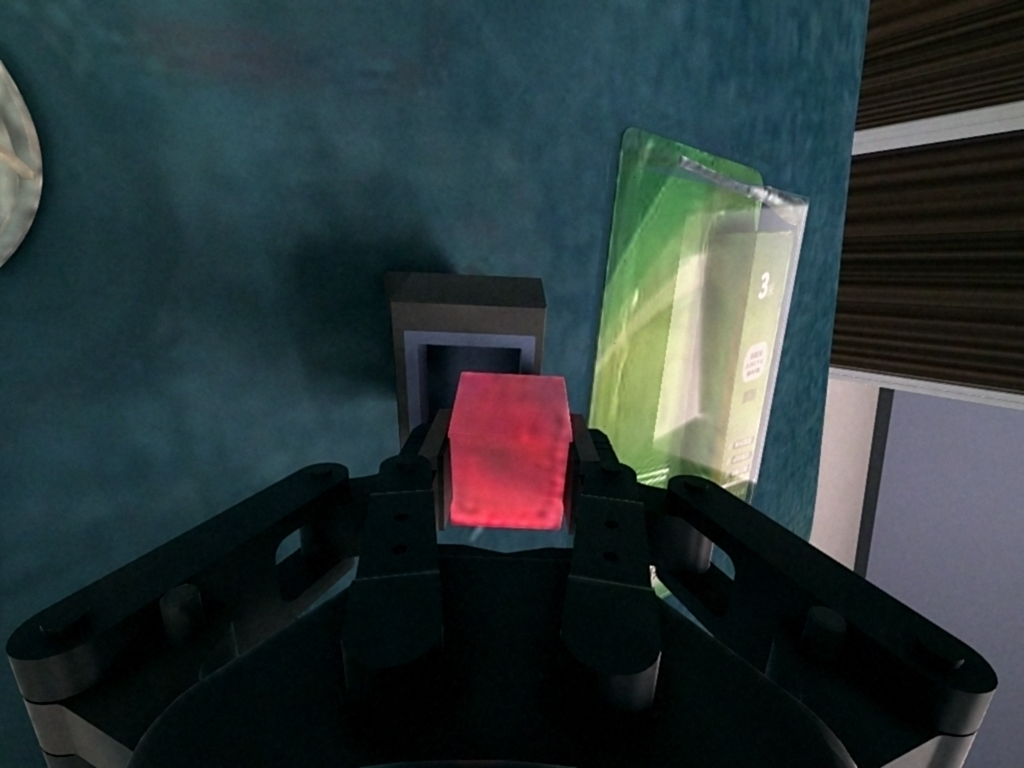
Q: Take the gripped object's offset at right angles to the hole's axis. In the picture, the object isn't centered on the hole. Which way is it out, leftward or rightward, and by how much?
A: Rightward, 15.4 mm
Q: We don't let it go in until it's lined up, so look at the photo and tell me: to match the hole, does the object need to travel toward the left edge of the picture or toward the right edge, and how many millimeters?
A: Toward the left edge, 15.4 mm
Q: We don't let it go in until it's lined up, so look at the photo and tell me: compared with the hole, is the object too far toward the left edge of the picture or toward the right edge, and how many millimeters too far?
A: Toward the right edge, 15.4 mm
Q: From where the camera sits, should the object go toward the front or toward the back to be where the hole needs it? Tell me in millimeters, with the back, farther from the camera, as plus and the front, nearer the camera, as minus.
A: -4.7 mm
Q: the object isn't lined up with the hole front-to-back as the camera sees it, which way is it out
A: back, away from the camera
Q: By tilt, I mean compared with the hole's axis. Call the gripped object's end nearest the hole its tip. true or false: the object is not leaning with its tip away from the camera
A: true
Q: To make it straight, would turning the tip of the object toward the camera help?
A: No
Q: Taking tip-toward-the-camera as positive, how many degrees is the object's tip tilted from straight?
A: 6 degrees
